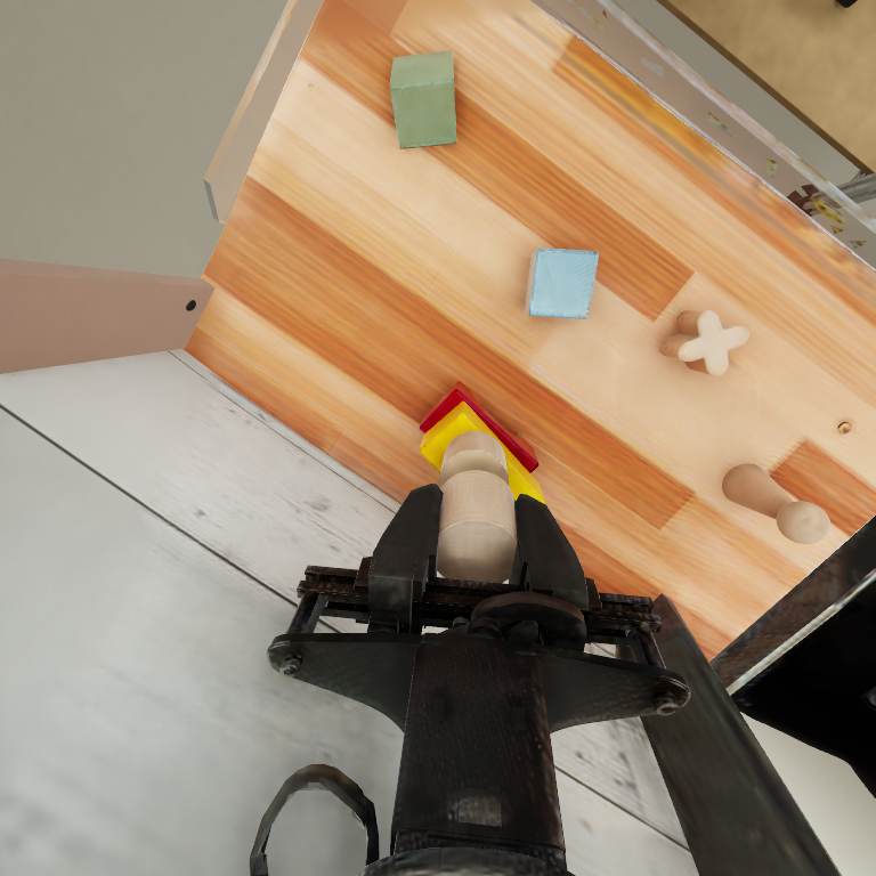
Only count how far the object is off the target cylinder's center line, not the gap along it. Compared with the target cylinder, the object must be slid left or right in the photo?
Left

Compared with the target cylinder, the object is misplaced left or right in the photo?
Right

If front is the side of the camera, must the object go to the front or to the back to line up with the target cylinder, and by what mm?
To the front, 2.7 mm.

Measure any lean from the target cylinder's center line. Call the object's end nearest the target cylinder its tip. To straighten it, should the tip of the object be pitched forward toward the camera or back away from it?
The tip should be pitched back away from the camera.
